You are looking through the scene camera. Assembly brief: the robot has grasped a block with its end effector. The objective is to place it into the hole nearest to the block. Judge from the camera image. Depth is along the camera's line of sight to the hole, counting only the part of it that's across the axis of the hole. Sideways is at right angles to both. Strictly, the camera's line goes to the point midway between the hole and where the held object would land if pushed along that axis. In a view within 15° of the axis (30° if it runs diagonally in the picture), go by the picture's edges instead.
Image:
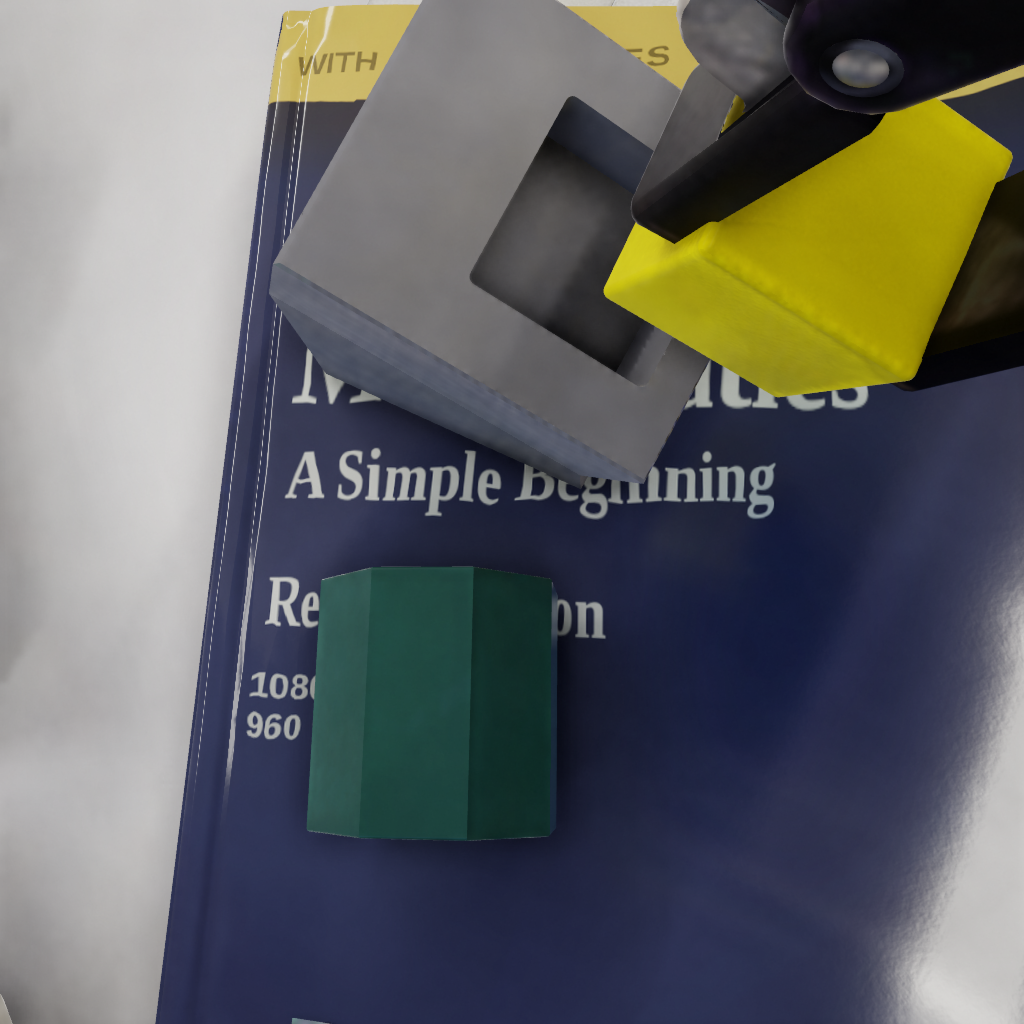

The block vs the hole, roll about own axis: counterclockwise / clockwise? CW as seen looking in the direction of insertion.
Counterclockwise
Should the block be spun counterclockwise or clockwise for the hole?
Clockwise
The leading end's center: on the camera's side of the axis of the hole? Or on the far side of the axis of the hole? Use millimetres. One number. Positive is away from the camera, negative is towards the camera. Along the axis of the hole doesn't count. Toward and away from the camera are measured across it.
+11.7
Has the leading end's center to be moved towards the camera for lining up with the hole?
Yes
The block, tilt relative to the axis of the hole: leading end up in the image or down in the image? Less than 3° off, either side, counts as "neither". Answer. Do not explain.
neither
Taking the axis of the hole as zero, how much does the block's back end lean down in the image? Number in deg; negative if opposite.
-1.4
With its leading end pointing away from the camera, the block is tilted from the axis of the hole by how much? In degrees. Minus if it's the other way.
-2.1
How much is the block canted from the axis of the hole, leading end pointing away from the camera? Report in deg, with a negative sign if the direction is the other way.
-2.1
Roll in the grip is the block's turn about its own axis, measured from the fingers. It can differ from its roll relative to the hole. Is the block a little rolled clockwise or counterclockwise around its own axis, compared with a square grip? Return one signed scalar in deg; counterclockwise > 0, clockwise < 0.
-1.2
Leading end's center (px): (735, 253)
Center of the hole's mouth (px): (607, 244)
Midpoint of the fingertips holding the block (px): (796, 240)
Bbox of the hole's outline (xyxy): [466, 92, 740, 390]
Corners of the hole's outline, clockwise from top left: (570, 92), (740, 211), (644, 390), (466, 279)
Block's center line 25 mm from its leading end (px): (840, 209)
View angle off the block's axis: 29.8°
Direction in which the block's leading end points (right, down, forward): [-0.27, -0.04, 0.96]
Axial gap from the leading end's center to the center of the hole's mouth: 12.7 mm
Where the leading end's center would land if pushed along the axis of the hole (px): (696, 267)
